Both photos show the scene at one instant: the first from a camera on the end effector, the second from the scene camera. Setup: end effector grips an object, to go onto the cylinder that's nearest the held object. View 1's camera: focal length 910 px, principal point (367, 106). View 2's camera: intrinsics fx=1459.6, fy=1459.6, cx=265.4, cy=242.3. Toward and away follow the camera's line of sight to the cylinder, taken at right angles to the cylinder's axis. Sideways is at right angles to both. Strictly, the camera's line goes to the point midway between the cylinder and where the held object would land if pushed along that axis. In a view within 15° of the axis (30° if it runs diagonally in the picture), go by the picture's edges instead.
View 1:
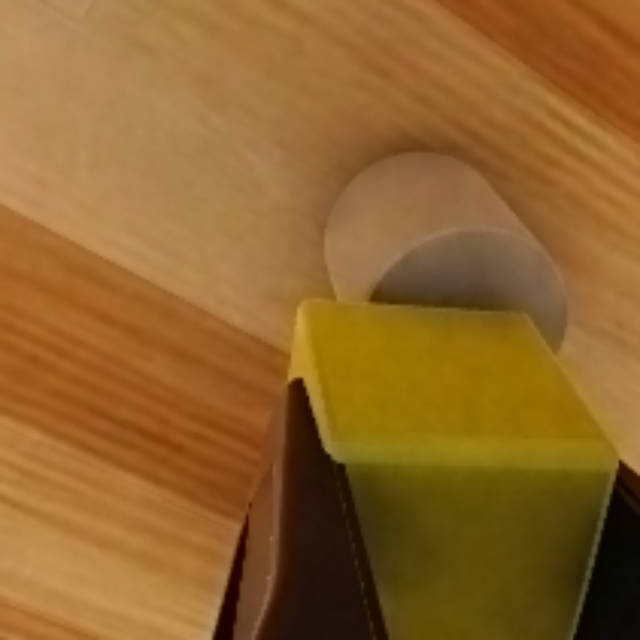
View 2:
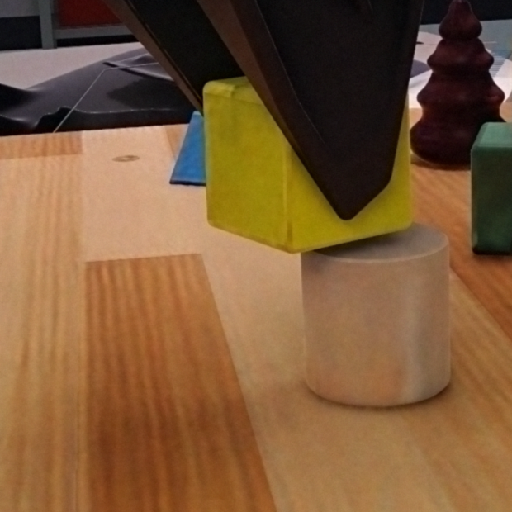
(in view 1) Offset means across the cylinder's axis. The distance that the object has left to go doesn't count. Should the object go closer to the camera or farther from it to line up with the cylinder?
Closer
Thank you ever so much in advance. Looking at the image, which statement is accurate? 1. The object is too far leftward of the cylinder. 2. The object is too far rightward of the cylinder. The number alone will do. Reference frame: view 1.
1
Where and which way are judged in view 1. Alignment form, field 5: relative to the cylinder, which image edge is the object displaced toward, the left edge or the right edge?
Left edge
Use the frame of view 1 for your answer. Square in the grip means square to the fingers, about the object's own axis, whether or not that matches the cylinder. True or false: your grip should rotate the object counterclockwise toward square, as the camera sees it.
False
